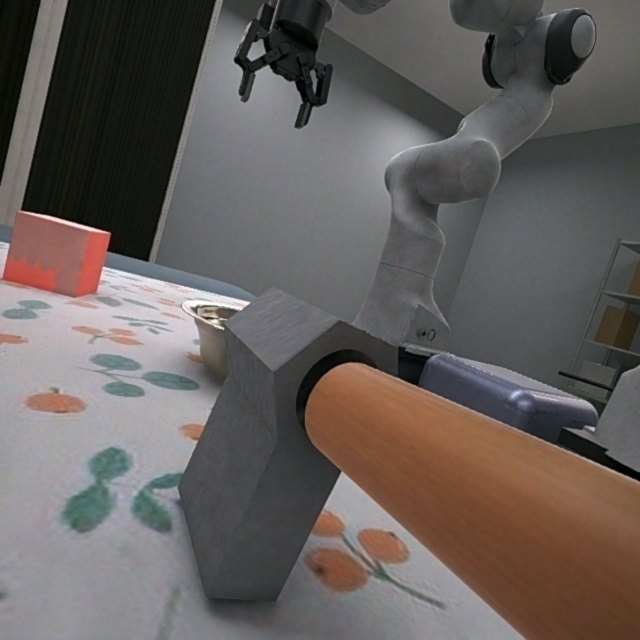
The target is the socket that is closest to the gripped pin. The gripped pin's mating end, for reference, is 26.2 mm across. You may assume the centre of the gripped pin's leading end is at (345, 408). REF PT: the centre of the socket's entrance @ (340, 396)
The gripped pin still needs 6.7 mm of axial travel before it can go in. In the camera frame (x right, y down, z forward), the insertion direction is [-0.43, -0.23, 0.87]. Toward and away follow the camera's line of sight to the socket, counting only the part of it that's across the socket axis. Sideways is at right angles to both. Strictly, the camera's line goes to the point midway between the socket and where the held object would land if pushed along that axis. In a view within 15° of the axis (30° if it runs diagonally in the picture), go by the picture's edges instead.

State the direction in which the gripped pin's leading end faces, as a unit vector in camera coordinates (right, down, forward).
[-0.46, -0.15, 0.88]

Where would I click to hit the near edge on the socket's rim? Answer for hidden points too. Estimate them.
(308, 369)

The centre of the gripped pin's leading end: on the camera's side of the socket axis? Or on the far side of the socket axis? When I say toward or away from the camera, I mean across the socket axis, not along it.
Camera's side

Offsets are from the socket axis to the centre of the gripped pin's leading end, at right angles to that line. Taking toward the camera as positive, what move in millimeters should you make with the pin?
-1 mm

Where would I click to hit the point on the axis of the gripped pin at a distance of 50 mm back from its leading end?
(495, 505)

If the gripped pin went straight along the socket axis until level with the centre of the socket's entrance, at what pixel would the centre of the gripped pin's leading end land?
(334, 398)

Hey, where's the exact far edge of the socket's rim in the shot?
(369, 420)

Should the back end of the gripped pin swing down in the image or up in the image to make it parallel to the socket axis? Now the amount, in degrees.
Down, 4°

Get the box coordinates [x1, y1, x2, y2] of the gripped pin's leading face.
[303, 361, 384, 454]
